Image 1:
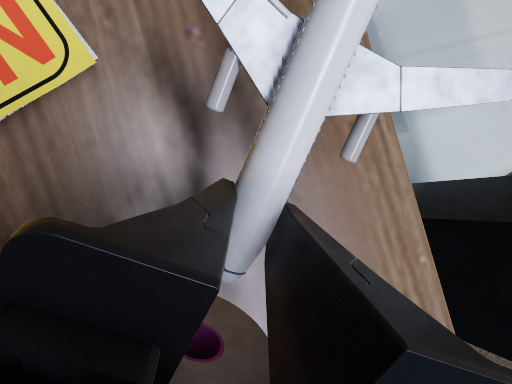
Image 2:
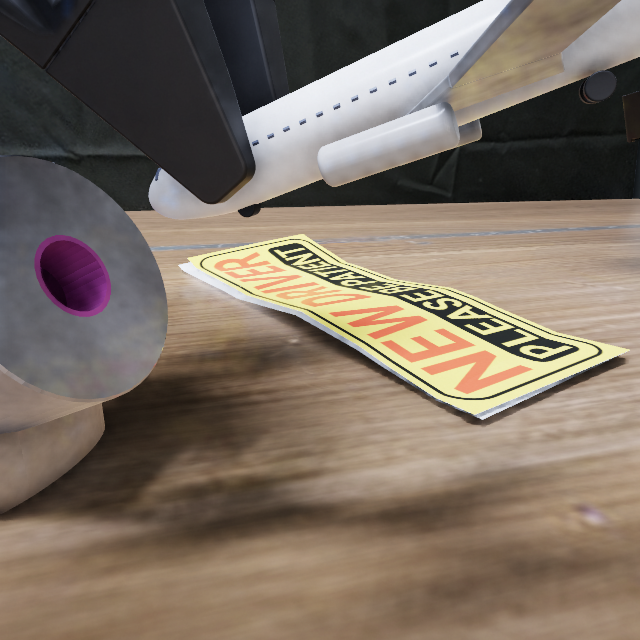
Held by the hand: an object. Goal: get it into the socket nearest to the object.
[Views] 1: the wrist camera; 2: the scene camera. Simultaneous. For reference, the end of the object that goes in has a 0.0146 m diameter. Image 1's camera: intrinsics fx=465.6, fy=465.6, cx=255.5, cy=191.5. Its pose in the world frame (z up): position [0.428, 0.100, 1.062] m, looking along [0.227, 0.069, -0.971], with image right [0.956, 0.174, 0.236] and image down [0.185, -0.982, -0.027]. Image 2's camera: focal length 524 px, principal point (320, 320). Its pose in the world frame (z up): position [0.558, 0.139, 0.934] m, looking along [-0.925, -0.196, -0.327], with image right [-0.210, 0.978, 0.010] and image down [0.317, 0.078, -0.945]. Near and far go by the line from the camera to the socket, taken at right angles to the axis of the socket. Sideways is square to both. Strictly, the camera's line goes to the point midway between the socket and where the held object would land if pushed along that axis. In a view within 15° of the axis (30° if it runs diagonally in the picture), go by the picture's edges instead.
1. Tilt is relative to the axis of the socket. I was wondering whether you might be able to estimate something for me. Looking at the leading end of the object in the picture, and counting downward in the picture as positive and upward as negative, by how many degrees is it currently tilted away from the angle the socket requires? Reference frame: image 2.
-5.0°

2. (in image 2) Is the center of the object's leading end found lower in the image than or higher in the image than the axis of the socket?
higher

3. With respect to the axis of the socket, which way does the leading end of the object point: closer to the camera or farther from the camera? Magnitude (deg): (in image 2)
2.7° farther

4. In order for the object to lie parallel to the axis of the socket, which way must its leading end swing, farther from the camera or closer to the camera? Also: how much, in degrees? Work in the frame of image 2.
2.7° closer
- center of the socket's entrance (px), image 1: (195, 339)
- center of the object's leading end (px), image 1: (221, 281)
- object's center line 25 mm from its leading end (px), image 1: (252, 208)
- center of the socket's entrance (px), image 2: (75, 275)
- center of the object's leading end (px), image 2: (154, 202)
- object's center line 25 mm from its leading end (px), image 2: (251, 162)
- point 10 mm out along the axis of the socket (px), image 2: (104, 260)
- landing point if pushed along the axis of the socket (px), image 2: (66, 251)
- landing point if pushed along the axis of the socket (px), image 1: (192, 351)

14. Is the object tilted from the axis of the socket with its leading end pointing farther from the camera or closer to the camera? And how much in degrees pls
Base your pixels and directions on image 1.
5.7° closer

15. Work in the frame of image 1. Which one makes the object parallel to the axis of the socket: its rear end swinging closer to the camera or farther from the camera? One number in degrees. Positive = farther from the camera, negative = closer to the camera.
-5.7
